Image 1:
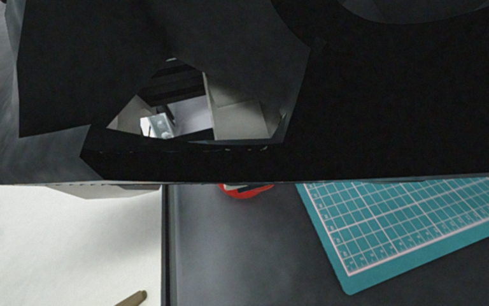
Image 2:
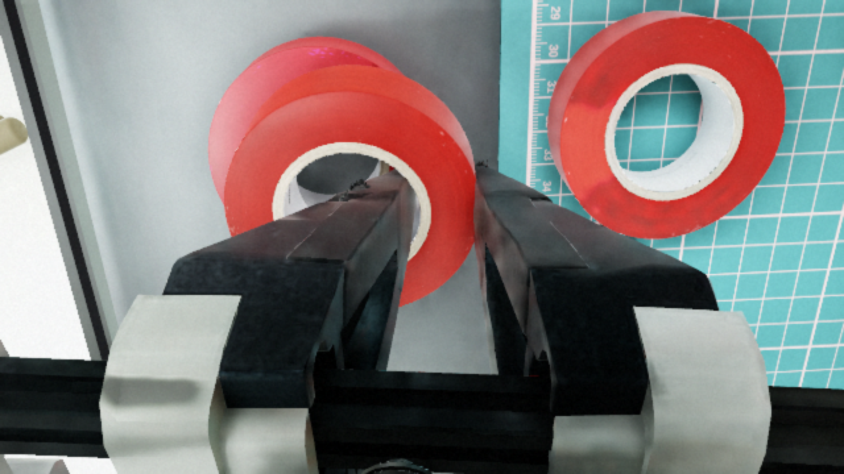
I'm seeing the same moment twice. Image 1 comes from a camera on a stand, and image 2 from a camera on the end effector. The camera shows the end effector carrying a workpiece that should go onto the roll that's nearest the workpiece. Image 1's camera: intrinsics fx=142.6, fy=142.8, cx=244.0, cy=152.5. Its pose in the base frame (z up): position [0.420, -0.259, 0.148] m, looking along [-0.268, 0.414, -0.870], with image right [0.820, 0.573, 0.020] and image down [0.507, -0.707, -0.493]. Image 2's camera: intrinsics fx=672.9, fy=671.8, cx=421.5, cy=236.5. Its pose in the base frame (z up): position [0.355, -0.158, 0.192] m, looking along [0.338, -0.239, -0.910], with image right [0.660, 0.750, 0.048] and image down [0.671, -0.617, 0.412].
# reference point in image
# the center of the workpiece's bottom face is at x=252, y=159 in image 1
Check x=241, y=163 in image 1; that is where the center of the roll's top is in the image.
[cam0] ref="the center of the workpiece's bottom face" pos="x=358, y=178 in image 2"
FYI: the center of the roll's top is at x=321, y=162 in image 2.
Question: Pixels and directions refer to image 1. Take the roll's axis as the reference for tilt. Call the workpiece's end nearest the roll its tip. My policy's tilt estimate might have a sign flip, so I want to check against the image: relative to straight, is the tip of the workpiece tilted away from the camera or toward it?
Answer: The tip is tilted away from the camera.

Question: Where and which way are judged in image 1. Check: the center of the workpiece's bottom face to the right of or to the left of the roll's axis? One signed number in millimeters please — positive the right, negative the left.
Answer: 10

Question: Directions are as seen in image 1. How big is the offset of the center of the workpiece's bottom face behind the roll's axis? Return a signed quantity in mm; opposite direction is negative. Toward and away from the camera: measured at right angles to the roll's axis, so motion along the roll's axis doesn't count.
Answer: 2

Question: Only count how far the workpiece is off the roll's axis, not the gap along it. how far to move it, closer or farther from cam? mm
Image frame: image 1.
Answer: closer, 2 mm
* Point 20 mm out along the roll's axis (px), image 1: x=241, y=154
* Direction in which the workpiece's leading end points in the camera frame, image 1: [-0.01, 0.36, 0.93]
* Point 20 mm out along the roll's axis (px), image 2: x=314, y=188
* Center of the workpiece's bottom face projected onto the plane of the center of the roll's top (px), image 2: x=360, y=167
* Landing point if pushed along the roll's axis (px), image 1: x=252, y=163
